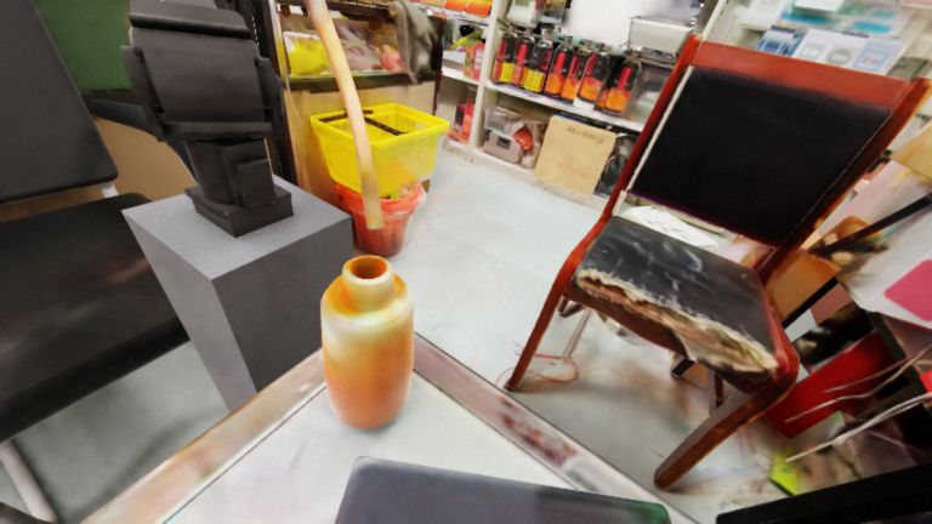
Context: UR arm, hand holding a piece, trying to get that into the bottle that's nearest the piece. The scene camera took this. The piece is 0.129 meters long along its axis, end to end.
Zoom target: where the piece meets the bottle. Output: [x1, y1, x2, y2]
[280, 100, 460, 280]
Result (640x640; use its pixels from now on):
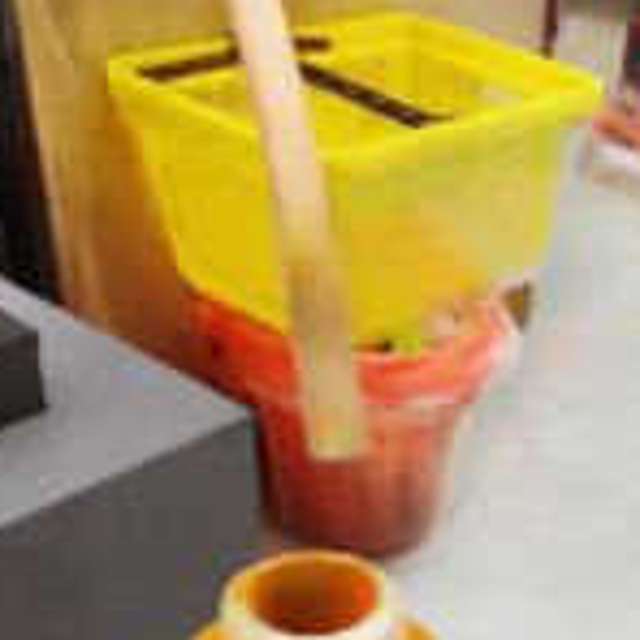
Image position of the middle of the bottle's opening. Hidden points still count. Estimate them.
(313, 597)
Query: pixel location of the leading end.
(342, 459)
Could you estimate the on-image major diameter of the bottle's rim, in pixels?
127
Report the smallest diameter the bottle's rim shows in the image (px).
76
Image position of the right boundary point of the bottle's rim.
(376, 597)
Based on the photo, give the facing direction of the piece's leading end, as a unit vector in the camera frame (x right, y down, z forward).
[0.17, 0.93, 0.34]
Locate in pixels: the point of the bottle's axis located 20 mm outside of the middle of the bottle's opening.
(310, 459)
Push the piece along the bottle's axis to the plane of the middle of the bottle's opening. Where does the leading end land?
(342, 577)
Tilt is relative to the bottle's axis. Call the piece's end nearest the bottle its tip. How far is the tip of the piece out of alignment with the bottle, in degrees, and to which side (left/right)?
14 degrees, right
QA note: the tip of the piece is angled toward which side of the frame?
Right
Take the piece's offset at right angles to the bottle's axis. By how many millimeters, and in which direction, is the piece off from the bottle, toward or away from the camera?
3.9 mm away from the camera
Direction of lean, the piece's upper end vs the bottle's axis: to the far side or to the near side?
Far side
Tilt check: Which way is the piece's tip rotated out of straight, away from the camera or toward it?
The tip is rotated 22° toward the camera.
